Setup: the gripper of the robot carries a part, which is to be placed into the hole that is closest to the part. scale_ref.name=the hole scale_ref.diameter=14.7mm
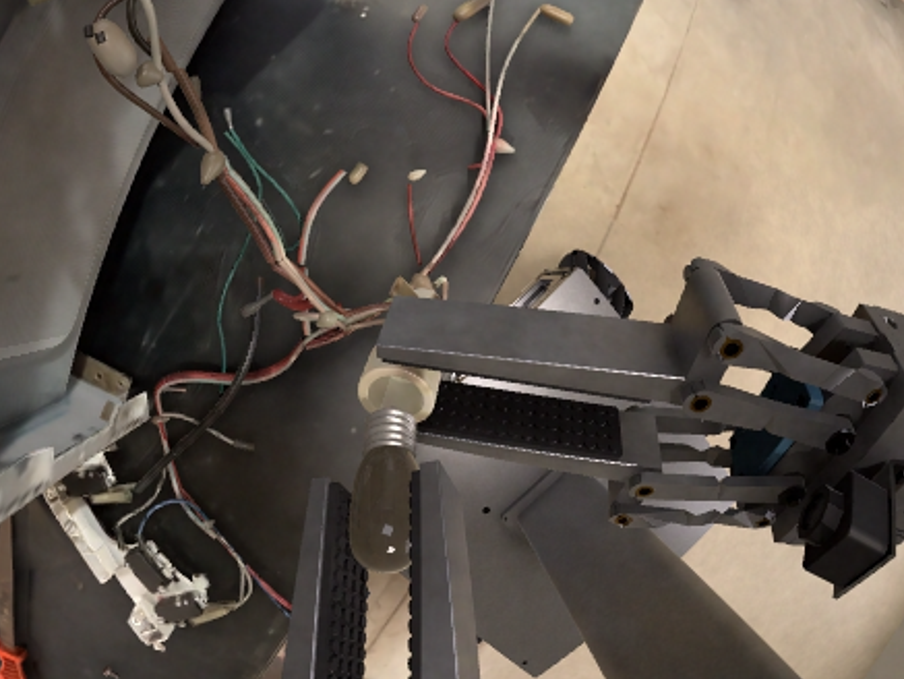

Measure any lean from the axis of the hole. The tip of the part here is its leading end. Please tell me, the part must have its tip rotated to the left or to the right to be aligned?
To the right.
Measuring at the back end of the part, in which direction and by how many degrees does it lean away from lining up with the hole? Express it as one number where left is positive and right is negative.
-12.2°
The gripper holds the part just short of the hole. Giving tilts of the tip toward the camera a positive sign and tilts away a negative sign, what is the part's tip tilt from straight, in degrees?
+5.3°
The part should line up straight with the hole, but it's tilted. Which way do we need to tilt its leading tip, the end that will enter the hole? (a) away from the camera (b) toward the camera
a
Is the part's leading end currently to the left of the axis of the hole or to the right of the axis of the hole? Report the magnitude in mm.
0.1 mm left
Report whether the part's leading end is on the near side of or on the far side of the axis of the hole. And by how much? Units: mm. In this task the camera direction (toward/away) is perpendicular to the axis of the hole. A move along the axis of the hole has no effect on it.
1.9 mm to the far side
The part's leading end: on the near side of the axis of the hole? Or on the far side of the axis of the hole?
Far side
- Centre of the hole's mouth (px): (395, 398)
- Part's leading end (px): (391, 409)
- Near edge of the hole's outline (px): (401, 378)
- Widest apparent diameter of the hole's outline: 56 px
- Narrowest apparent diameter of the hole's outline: 40 px
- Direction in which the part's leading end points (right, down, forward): [0.05, -0.71, 0.70]
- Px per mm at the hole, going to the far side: 2.6
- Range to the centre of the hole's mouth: 13.6 cm
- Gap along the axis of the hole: 2.4 mm
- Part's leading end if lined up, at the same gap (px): (393, 404)
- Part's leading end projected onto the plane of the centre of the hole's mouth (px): (393, 403)
